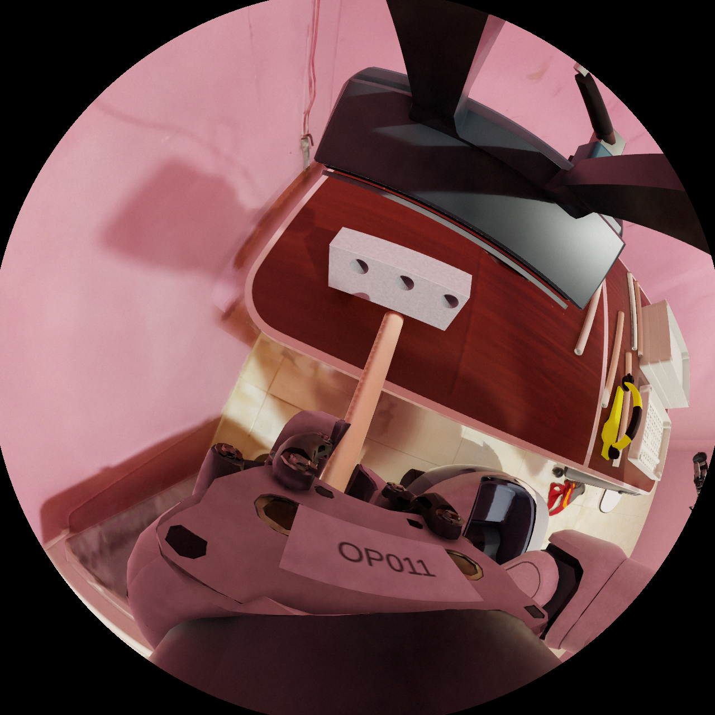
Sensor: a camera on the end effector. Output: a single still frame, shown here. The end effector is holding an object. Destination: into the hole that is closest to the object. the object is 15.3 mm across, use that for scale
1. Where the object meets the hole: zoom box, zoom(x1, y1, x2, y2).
zoom(330, 250, 470, 390)
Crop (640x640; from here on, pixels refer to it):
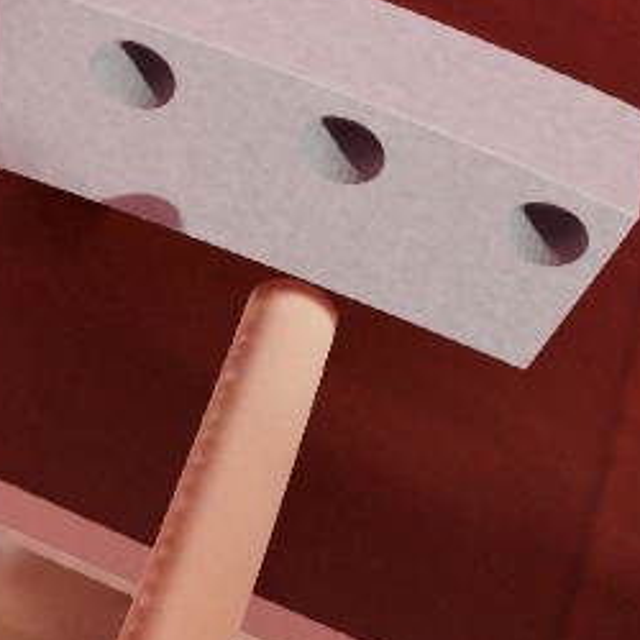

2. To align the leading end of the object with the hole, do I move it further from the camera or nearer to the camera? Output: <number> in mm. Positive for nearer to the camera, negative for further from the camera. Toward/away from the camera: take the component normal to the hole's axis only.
+4.9

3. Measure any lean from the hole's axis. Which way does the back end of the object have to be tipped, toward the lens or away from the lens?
Away from the lens

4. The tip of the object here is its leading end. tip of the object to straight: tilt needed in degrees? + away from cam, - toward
-5.8°

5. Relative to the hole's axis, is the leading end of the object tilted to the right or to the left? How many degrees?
1.0 deg left
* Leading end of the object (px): (292, 312)
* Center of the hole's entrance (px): (340, 150)
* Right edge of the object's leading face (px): (335, 328)
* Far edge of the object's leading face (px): (282, 340)
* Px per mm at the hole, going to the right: 5.5
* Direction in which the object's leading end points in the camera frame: [0.33, -0.79, 0.52]
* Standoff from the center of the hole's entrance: 34.9 mm
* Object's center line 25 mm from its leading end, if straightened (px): (247, 432)
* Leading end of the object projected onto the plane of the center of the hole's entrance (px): (344, 171)
